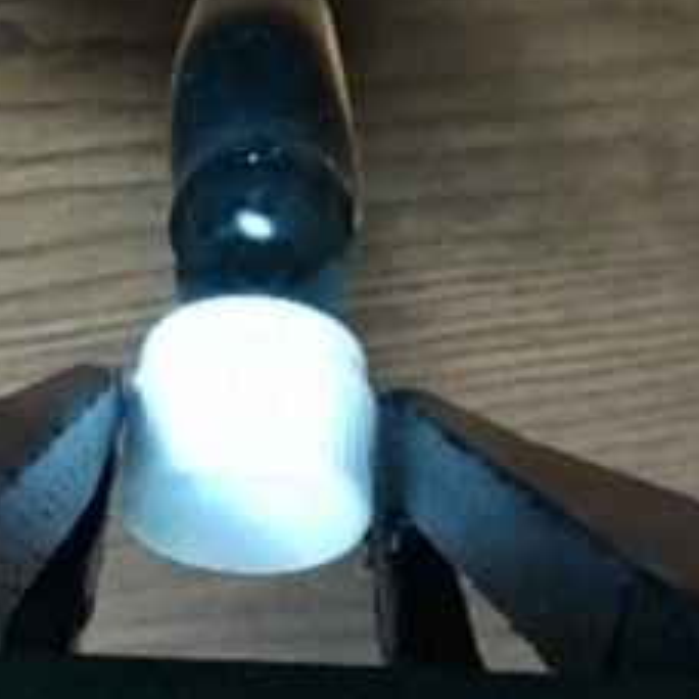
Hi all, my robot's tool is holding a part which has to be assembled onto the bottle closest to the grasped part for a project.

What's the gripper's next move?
Tilt the part's rear end 23° toward the viewer, pivoting on its leading end. Move the part 4.9 mm toward the viewer. Then slide it straight on.
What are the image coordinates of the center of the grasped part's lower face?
(253, 363)
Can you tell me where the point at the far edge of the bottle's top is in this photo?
(256, 351)
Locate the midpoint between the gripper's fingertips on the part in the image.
(249, 413)
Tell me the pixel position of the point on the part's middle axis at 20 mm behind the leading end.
(244, 512)
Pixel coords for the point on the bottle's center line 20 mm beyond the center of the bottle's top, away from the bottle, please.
(255, 357)
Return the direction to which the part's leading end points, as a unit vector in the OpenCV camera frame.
[0.04, -0.68, 0.73]
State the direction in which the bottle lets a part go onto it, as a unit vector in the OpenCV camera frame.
[0.02, -0.34, 0.94]
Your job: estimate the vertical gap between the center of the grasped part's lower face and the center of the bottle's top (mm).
14.0 mm
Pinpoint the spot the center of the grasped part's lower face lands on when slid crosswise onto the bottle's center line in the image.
(257, 330)
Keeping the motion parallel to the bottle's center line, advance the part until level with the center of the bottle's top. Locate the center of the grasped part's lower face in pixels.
(257, 307)
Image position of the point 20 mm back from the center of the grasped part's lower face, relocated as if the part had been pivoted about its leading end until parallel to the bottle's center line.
(248, 466)
